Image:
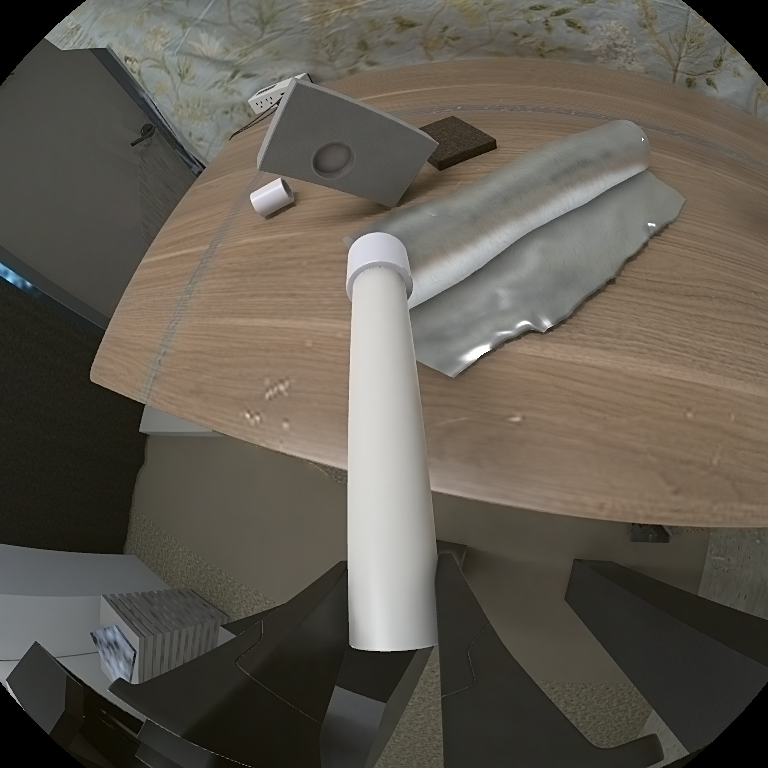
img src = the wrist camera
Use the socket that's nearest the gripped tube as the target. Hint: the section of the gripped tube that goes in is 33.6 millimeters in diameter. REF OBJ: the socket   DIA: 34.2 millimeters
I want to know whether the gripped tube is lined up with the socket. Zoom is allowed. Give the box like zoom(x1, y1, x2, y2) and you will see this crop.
zoom(190, 40, 570, 420)
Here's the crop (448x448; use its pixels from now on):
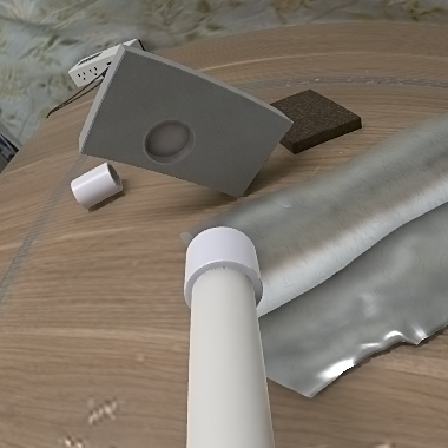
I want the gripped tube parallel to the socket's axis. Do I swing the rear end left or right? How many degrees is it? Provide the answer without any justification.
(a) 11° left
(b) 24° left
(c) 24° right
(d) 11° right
d
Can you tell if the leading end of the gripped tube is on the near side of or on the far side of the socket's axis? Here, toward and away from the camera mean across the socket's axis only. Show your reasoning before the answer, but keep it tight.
Leading end at (221, 256), socket at (169, 142)
Gap along the axis ≈ 120.0 mm
Pushed straight in, it lands at (170, 152)
Its miss has a component of 10.2 px to the far side
Scale that way ≈ 1.21 px/mm
Offset = 10.2 / 1.21 = 8.4 mm
So: Far side
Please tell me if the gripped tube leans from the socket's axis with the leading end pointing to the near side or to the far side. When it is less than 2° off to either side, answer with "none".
Far side
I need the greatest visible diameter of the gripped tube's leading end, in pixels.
69 px
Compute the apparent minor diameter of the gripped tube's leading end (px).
58 px
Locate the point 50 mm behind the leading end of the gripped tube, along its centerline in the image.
(224, 323)
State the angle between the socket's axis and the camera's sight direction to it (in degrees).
26°
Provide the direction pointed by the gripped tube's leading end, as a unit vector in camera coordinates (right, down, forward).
[-0.04, -0.80, 0.60]
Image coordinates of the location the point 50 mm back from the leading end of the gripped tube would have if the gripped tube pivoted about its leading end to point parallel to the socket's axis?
(256, 334)
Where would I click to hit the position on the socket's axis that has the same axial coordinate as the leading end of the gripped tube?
(220, 243)
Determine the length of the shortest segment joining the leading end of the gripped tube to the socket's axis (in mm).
8.7 mm
